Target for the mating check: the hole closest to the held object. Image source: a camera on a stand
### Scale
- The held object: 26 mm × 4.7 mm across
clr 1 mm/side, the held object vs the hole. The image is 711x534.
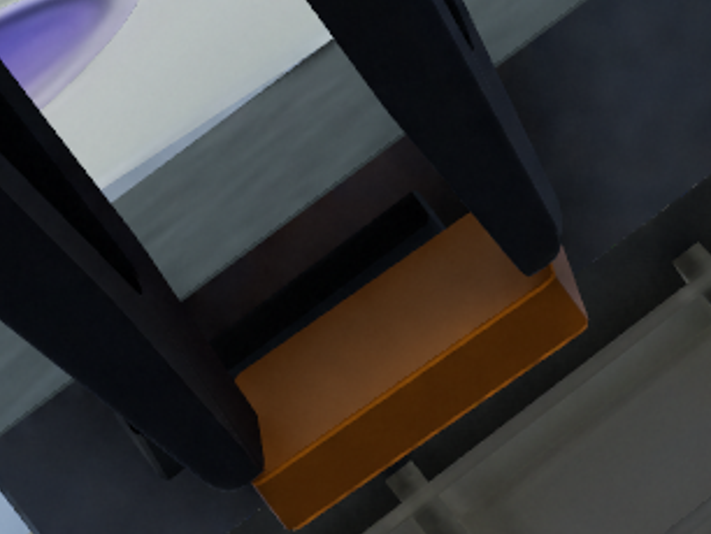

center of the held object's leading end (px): [393, 301]
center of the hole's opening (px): [290, 335]
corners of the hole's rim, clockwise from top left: [112, 413], [416, 187], [468, 258], [165, 483]
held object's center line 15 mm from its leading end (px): [409, 361]
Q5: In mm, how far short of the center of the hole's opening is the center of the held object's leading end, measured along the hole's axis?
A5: Hard to tell from nearly end-on: roughly 0 to 42 mm. A side view would help.
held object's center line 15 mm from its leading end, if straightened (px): [428, 342]
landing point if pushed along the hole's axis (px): [383, 289]
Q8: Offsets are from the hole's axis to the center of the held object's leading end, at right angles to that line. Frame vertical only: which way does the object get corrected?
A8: Toward the bottom
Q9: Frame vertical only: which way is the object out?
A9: Toward the top
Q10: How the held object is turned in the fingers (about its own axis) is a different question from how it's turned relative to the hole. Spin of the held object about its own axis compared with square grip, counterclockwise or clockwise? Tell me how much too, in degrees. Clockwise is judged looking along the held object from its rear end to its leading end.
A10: 1.4 degrees clockwise
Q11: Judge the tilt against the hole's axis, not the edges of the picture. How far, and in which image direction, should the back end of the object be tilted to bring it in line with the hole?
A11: 5.1° to the right
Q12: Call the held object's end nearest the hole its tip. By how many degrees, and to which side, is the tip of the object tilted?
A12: 5.1° to the right
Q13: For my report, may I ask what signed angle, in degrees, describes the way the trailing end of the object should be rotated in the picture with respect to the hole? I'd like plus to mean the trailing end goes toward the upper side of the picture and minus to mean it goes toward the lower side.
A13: +5.1°
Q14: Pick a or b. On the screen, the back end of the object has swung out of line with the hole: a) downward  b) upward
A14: a
